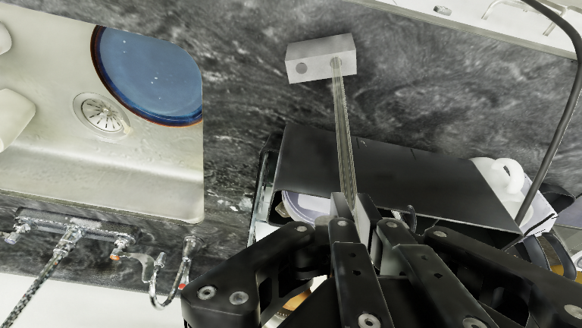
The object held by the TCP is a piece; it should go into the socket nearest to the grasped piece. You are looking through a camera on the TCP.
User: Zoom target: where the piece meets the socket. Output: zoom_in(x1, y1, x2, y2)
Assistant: zoom_in(300, 0, 400, 100)
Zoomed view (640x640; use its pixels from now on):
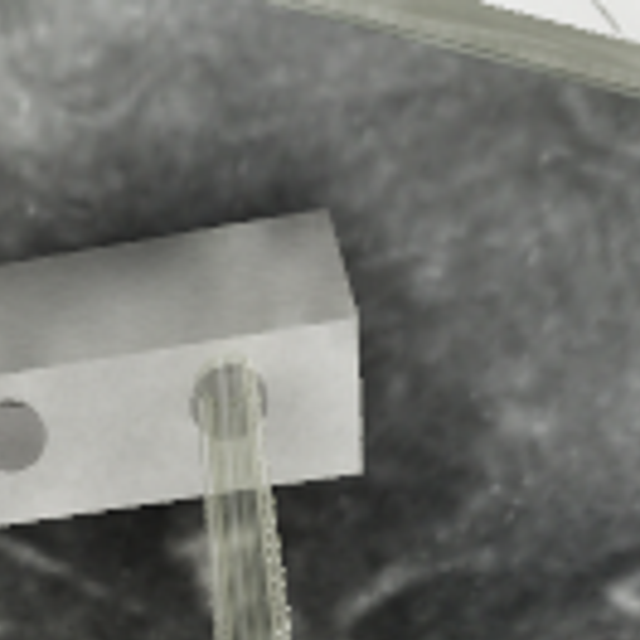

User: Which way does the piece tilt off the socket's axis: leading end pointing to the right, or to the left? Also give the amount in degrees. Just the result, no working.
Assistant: 1° right

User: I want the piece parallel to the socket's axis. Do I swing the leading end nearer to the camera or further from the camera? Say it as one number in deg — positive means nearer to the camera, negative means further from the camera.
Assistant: -5

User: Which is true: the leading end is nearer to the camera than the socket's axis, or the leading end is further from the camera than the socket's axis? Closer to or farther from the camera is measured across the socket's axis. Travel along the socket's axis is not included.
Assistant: nearer

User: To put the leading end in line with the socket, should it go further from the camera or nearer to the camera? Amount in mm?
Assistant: 5 mm further

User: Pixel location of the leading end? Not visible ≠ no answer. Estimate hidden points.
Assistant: (226, 379)

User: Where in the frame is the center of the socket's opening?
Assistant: (229, 402)

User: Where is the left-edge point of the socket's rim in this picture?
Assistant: (190, 410)

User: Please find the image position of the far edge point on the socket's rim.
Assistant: (233, 439)

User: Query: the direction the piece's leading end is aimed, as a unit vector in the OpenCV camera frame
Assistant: [0.06, -0.74, 0.67]

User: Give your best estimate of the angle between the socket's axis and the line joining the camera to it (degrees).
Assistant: 24

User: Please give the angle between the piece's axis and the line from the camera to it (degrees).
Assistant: 28

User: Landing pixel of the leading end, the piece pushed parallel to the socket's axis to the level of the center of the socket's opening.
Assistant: (225, 374)

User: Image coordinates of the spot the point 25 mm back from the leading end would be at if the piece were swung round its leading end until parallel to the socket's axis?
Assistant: (235, 448)

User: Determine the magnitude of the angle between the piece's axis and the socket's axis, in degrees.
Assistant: 5
